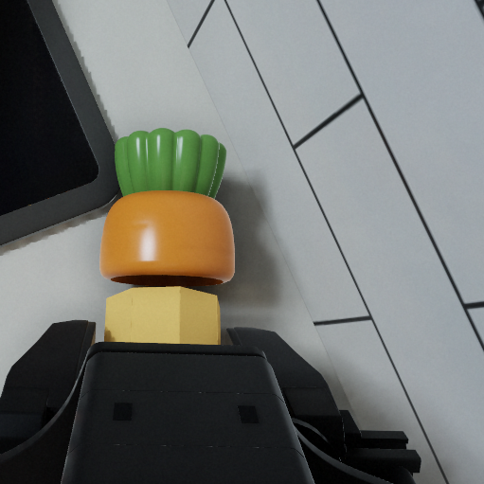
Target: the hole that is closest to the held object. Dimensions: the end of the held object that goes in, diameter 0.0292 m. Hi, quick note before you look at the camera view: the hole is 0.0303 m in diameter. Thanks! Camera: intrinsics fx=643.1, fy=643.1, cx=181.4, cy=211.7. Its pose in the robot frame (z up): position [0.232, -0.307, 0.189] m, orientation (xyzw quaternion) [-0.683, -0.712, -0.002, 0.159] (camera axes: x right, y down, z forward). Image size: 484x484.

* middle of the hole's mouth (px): [166, 280]
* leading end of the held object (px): [164, 302]
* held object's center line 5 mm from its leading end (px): [164, 321]
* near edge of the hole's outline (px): [167, 274]
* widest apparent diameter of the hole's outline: 114 px
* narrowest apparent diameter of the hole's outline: 11 px
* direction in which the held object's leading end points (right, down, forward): [0.01, -0.92, 0.40]
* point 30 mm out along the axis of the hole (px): [163, 395]
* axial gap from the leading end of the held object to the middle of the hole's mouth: 5.9 mm
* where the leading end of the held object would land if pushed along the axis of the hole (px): [165, 280]
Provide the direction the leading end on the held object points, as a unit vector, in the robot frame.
[-0.98, 0.04, -0.18]
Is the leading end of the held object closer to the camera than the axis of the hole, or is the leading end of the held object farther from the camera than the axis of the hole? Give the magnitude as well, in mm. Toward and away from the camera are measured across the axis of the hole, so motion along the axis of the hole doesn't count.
Can't tell exactly from this view: somewhere between 2.0 mm closer and 10.0 mm farther. I'd look again from closer, or from another side.
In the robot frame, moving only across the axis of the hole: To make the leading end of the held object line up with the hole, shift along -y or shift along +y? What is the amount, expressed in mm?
0.4 mm +y
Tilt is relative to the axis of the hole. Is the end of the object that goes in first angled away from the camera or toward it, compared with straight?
away
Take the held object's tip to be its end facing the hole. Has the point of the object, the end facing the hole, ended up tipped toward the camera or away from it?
Away from it
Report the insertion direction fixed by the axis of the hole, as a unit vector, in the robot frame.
[-1.00, 0.00, 0.02]
